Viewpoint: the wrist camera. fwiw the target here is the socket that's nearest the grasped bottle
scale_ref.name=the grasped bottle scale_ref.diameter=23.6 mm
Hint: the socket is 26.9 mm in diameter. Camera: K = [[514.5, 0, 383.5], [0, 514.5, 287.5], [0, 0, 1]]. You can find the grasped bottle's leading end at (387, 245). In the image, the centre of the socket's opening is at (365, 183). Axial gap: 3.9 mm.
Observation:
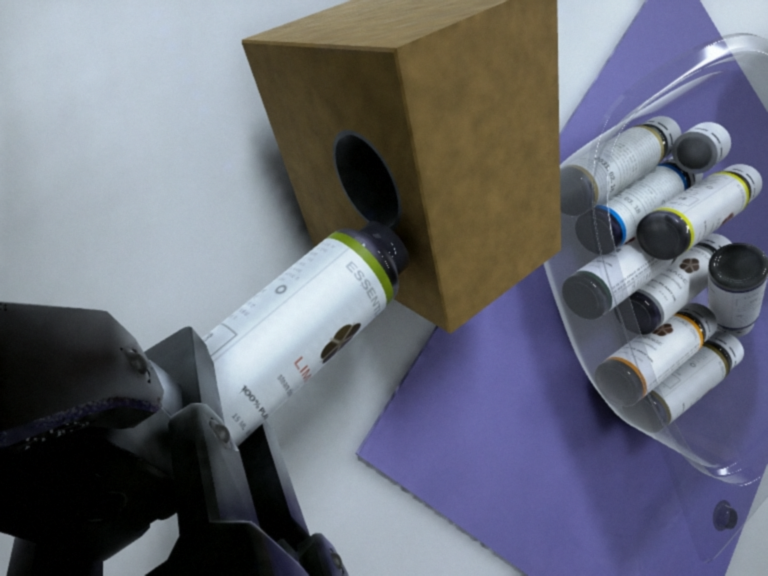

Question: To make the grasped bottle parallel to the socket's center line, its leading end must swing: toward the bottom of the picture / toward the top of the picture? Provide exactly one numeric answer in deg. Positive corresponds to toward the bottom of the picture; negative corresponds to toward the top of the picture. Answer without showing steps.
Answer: 8

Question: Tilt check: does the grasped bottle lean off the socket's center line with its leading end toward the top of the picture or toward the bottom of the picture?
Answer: up

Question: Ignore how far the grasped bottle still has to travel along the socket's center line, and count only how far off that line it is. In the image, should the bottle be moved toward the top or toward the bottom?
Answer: Top

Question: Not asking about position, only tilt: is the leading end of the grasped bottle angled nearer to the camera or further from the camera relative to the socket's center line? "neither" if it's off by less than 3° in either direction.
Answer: neither
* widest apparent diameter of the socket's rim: 102 px
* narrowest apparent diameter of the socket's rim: 47 px
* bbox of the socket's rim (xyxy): [335, 134, 398, 227]
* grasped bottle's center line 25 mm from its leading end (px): (320, 304)
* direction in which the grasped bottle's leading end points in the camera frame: [0.68, -0.62, 0.40]
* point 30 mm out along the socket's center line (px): (270, 234)
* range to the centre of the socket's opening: 14.2 cm
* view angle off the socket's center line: 62°
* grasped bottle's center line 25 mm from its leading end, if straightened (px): (311, 292)
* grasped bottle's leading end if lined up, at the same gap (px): (354, 189)
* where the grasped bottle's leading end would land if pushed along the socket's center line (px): (398, 238)
